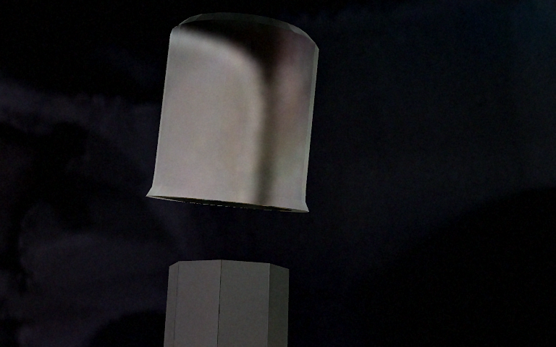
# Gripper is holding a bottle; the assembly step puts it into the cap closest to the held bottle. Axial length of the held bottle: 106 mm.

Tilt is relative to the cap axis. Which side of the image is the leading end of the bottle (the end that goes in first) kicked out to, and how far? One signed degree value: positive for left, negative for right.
3.6°

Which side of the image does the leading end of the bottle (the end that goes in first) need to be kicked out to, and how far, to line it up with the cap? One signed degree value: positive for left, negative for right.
-3.6°

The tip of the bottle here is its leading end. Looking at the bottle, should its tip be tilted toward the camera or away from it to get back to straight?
toward

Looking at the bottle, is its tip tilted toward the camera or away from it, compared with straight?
away

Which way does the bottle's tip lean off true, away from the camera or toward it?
Away

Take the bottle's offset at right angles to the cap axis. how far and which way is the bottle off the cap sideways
1 mm right

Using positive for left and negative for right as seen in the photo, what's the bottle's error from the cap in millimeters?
-1 mm
